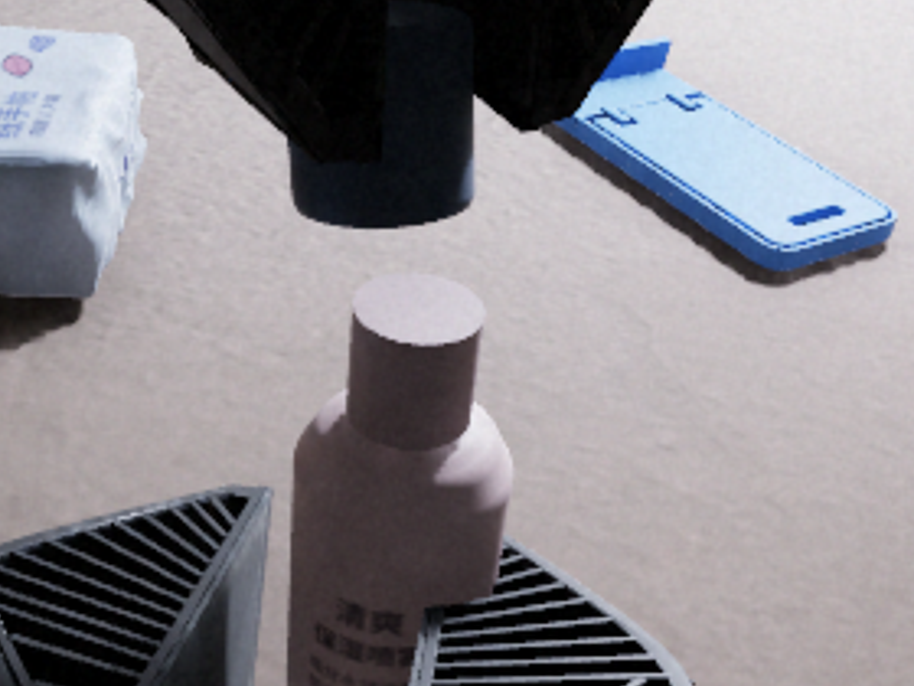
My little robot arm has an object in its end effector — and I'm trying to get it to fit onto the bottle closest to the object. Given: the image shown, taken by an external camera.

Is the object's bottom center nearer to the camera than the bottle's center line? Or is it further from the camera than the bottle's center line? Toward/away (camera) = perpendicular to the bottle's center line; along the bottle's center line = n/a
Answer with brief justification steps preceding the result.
Bottom at [384, 206], bottle at [418, 307]
Gap along the axis ≈ 8.3 mm
Pushed straight on, it lands at [378, 293]
Its miss has a component of 10.0 px further from the camera
Scale that way ≈ 6.12 px/mm
Offset = 10.0 / 6.12 = 1.6 mm
Answer: further
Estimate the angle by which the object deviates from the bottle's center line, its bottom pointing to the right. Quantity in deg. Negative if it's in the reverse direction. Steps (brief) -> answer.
Bottom at [384, 206]
10 mm back along its center line: [378, 80]
If it were straight, that would be at [392, 90]
The difference has a component of 14.9 px to the left
At about 12.69 px/mm, that's 14.9 / 12.69 = 1.2 mm
Its upper end leans asin(1.2 / 10) = 7° that way, so its bottom points to the right
Answer: 7
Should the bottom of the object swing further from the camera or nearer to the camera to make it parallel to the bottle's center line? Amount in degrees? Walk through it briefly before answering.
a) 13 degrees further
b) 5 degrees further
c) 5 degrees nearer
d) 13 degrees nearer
If it were straight, the object would be seen about 62° from end-on
It's seen about 75° from end-on
Its upper end leans 75 - 62 = 13° further from the camera, so its bottom points nearer to the camera
Answer: a
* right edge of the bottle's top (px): [486, 313]
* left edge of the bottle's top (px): [351, 301]
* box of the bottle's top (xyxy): [352, 272, 485, 343]
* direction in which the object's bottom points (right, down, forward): [0.03, 0.86, 0.50]
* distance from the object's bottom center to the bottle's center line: 4.0 mm
